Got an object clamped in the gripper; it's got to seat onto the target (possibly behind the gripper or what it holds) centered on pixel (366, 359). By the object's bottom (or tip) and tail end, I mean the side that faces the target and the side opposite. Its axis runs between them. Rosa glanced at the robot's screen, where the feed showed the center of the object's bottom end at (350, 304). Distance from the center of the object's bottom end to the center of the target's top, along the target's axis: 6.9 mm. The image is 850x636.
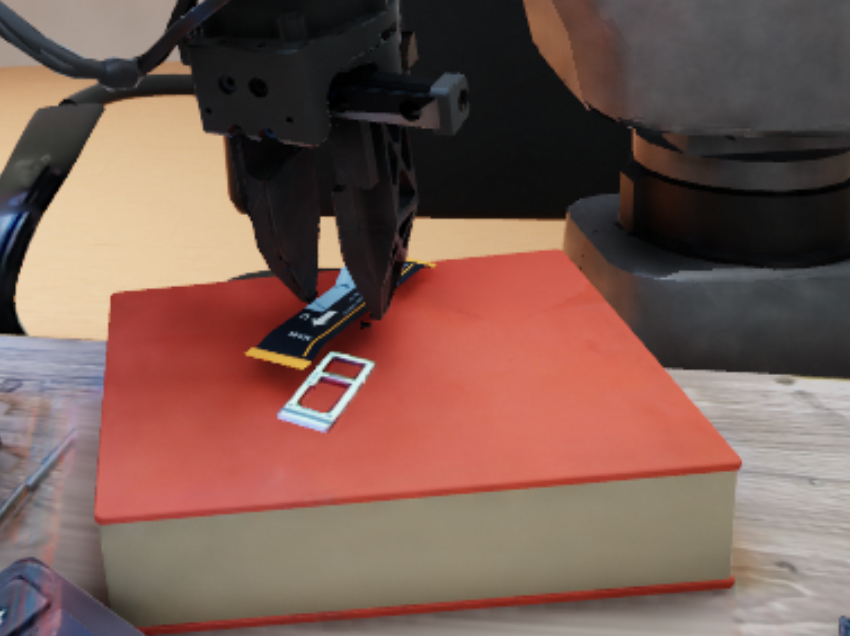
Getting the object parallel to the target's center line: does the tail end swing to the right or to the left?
left
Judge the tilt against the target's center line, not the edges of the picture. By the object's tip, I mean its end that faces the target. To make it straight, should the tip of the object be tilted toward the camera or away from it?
The tip should be tilted 5° away from the camera.
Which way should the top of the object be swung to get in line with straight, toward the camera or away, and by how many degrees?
Toward the camera, 5°
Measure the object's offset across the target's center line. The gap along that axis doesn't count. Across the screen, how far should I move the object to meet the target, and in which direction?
4 mm to the right
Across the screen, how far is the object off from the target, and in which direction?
4 mm to the left
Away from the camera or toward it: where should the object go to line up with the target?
Toward it
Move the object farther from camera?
No
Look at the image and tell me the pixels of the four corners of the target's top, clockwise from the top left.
(106, 290), (561, 247), (753, 462), (92, 519)
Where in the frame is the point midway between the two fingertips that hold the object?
(343, 307)
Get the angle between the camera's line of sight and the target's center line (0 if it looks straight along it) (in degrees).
57
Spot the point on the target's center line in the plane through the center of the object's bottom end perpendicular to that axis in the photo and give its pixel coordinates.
(365, 339)
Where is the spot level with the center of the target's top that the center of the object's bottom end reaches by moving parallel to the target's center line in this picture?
(351, 323)
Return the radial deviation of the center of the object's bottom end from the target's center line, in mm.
21
